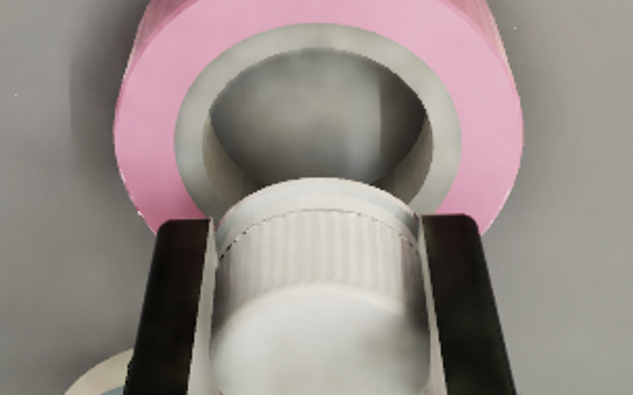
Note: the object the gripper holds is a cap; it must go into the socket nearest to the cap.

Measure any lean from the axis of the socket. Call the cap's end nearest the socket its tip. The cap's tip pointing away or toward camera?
toward

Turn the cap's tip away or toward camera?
away
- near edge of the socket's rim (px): [316, 48]
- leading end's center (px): [319, 256]
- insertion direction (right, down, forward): [0.03, -0.46, 0.89]
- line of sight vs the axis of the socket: 35°
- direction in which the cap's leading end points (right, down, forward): [0.02, -0.57, 0.82]
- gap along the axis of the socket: 9.8 mm

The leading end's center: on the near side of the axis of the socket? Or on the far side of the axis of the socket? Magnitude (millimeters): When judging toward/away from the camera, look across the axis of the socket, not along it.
far side, 9.2 mm

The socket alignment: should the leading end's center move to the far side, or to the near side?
near side
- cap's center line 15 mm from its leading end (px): [322, 358]
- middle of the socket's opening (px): [317, 148]
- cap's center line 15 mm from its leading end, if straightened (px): [320, 345]

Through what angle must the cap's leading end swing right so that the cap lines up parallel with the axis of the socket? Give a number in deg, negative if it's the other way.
1

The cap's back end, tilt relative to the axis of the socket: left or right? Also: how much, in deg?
right, 1°
